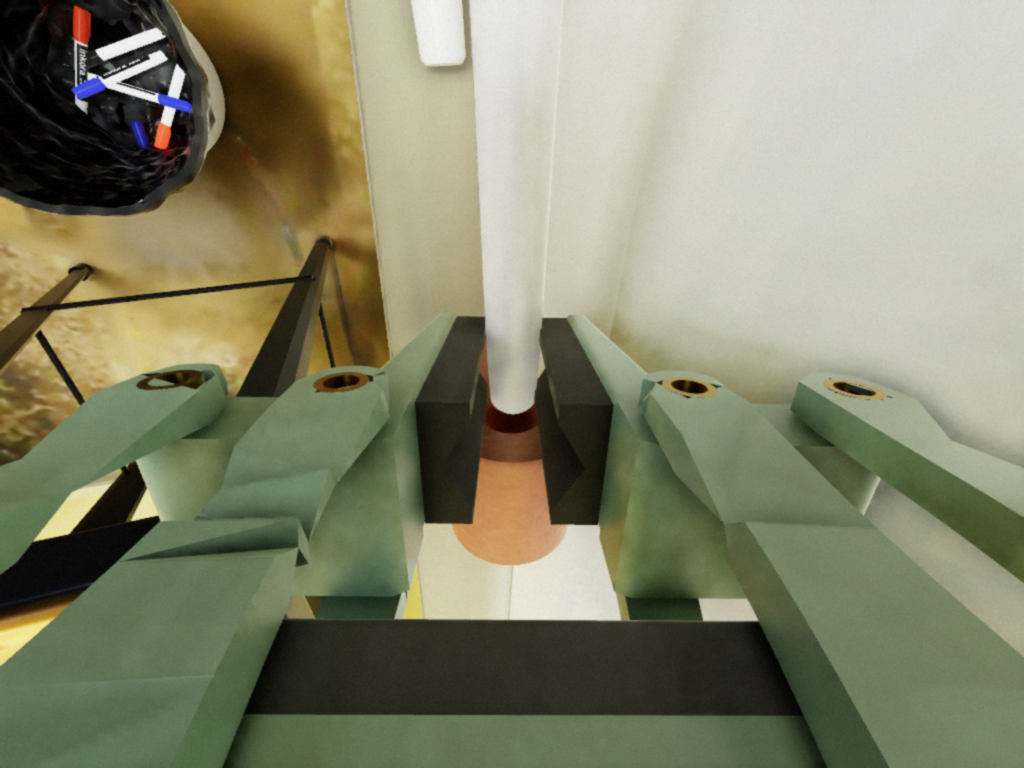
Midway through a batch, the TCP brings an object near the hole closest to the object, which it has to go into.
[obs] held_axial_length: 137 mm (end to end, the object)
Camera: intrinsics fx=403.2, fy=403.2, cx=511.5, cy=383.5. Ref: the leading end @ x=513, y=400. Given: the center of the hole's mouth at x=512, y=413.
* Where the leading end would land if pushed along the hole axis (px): x=512, y=413
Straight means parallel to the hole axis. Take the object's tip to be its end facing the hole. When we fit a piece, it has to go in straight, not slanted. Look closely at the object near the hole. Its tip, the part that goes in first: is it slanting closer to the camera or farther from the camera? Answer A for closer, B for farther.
B
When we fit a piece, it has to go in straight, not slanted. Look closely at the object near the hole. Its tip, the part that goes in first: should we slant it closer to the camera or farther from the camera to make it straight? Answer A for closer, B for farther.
A
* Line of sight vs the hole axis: 52.5 deg
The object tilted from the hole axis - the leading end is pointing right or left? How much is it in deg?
Right, 0.5 deg
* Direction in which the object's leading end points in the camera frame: [0.00, 0.71, 0.70]
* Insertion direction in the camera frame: [-0.02, 0.84, 0.55]
